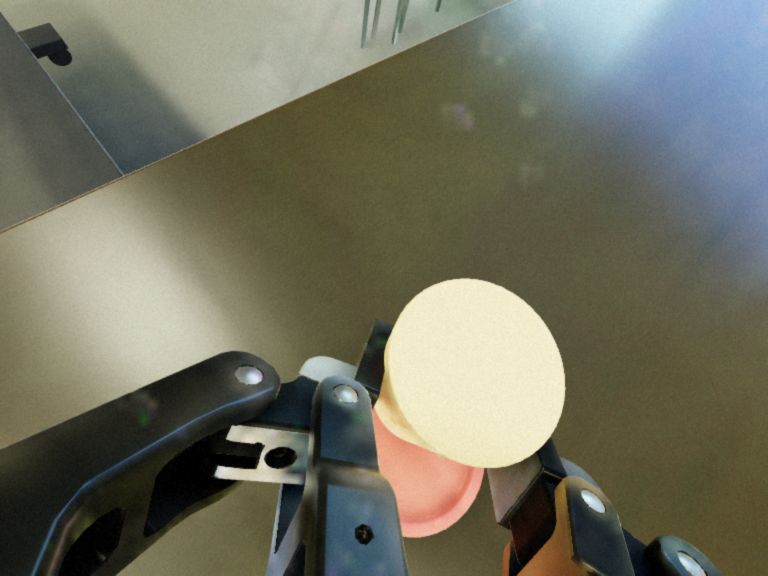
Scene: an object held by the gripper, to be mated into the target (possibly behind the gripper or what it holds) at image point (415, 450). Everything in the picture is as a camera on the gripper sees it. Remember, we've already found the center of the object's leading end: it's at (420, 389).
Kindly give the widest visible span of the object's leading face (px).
104
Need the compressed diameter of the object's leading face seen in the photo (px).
95
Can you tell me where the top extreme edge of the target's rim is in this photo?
(413, 385)
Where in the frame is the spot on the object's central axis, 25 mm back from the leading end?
(442, 380)
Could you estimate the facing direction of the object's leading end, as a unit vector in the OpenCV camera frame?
[-0.19, 0.38, 0.91]
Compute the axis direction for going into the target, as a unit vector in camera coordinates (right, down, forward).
[-0.16, 0.34, 0.93]
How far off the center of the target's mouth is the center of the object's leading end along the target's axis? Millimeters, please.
Unclear from nearly end-on: probably 0 to 8 mm. A look from the side would help.
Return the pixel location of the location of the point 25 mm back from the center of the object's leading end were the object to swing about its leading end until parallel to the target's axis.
(440, 383)
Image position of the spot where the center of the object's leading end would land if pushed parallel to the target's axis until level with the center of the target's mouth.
(418, 390)
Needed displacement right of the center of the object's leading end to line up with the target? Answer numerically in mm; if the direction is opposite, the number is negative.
-1.7
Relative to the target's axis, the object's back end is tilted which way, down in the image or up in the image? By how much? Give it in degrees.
3° up
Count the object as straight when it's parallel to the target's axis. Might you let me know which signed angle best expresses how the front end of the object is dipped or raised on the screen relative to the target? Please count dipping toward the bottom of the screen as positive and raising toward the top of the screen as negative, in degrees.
+3°
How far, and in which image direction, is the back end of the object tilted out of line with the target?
2° to the right
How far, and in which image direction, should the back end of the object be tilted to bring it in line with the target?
2° to the left
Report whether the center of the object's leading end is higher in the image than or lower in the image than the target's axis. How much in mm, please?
21.2 mm higher
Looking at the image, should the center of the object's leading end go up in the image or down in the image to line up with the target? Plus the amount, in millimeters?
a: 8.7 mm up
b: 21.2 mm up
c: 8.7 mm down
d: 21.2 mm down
d
